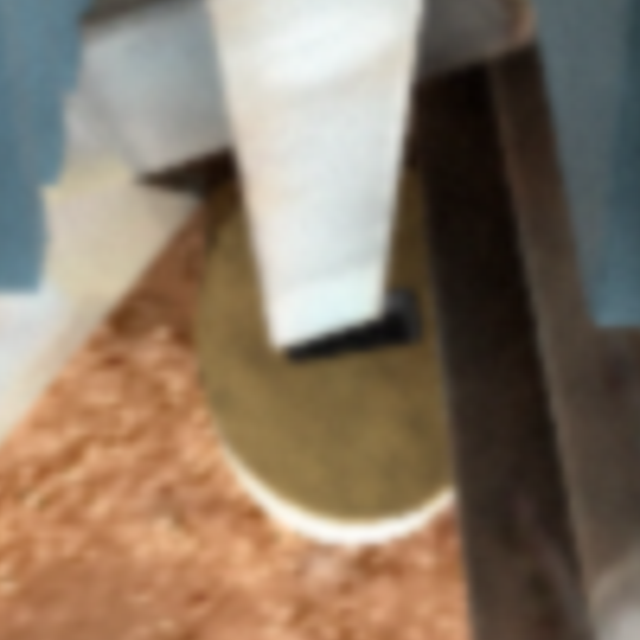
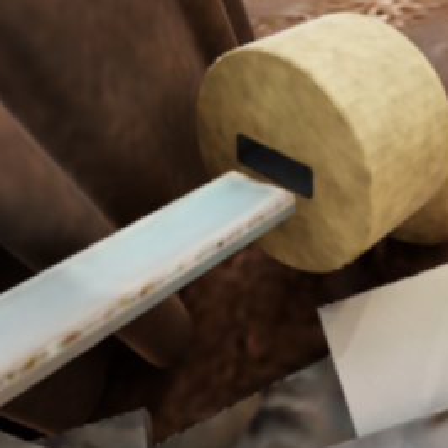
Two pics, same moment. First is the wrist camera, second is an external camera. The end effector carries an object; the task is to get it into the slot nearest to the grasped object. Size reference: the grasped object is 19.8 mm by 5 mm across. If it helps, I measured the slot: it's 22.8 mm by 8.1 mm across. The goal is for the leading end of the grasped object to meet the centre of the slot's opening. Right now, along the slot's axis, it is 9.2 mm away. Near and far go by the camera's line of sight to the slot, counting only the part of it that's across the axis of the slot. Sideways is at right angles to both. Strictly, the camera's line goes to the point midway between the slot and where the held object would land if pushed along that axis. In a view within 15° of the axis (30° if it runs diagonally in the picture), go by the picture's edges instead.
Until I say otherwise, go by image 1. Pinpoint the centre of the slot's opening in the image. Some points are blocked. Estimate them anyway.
[352, 324]
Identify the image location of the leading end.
[323, 316]
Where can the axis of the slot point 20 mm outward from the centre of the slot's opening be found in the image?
[355, 299]
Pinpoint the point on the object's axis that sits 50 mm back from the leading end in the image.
[321, 252]
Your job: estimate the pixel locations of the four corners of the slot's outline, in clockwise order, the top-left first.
[286, 309], [409, 289], [419, 340], [293, 361]
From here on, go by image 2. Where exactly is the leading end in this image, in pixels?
[261, 191]
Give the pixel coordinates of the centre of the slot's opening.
[273, 165]
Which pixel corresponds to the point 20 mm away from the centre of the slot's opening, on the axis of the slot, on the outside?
[209, 201]
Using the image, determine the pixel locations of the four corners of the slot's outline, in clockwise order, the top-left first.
[239, 134], [310, 168], [309, 198], [240, 162]
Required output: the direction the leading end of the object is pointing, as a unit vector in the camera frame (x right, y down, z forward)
[0.68, -0.34, 0.65]
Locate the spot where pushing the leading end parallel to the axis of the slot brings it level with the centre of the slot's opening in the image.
[289, 174]
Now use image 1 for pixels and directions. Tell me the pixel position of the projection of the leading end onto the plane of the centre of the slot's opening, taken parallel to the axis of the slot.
[322, 327]
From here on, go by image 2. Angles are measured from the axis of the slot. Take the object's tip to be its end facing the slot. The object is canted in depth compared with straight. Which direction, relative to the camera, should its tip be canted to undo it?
Toward the camera
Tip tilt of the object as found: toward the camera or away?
As found, the tip is tilted 2° away from the camera.
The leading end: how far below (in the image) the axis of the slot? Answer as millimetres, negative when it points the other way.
4
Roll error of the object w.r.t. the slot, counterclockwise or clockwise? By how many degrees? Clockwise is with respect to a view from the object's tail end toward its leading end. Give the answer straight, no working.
counterclockwise, 7°
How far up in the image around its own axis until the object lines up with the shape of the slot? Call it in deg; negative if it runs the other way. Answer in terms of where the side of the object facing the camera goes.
-7
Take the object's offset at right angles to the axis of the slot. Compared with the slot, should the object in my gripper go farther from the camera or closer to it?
It should go farther from the camera.
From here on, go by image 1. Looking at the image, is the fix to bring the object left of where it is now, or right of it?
The fix is to bring it right.
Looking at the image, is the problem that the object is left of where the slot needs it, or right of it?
It's left of it.
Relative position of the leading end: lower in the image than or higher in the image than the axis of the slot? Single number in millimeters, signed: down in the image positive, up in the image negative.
0
